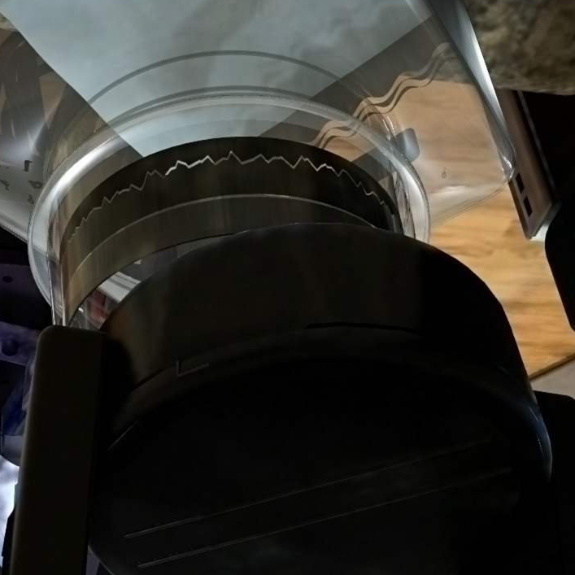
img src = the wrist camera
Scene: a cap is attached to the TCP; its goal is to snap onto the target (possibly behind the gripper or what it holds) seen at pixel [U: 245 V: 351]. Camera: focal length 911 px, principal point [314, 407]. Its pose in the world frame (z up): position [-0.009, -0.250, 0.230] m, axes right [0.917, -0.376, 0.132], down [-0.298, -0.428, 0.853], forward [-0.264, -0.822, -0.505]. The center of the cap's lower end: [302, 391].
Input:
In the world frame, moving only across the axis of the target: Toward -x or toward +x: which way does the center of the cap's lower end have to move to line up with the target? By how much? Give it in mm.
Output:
-x, 6 mm
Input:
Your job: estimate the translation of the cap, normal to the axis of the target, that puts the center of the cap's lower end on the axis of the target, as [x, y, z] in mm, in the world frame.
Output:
[-6.1, 2.9, 0.0]
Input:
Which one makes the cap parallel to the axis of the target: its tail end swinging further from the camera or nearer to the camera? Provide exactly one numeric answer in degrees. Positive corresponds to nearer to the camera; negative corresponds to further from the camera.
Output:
-10
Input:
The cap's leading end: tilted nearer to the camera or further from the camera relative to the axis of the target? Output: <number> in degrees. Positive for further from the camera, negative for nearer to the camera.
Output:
10
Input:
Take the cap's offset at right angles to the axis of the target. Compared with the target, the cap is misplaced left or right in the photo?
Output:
Right
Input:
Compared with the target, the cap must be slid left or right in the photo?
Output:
Left
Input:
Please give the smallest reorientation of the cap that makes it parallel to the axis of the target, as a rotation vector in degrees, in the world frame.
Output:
[10, -2, 0]
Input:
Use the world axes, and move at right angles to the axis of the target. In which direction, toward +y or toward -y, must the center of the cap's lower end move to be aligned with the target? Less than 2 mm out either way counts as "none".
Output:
+y
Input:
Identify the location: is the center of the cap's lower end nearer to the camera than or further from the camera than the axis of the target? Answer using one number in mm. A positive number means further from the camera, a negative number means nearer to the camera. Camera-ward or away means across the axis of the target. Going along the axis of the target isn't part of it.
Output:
1
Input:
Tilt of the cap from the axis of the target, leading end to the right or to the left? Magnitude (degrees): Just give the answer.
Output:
right, 1 degree
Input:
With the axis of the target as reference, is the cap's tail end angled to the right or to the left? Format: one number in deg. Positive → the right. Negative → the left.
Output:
-1
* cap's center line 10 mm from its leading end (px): [310, 452]
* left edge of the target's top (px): [59, 375]
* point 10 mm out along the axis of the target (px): [252, 416]
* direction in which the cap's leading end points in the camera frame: [-0.10, -0.75, 0.65]
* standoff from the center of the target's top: 7 mm
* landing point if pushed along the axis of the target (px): [296, 347]
